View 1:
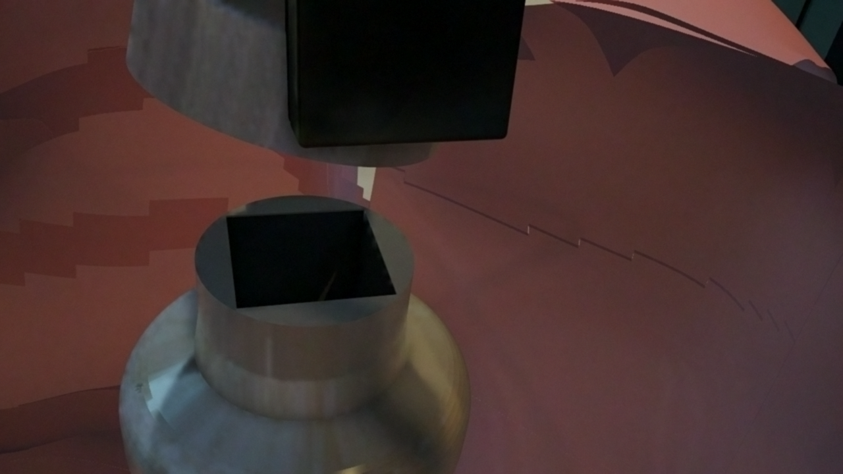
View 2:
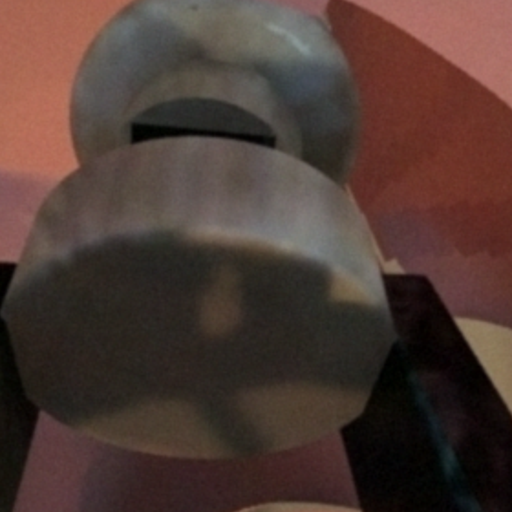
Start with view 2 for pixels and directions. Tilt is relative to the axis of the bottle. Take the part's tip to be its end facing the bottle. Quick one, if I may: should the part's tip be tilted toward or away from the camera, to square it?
Away
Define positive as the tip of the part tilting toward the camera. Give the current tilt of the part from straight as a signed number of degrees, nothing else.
13
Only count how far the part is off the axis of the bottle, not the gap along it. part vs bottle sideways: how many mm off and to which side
2.0 mm, right
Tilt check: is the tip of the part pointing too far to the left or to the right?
left
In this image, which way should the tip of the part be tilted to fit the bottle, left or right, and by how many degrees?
Right, 5 degrees
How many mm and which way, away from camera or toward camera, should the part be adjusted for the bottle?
2.4 mm away from the camera.
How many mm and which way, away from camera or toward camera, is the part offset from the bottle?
2.4 mm toward the camera.
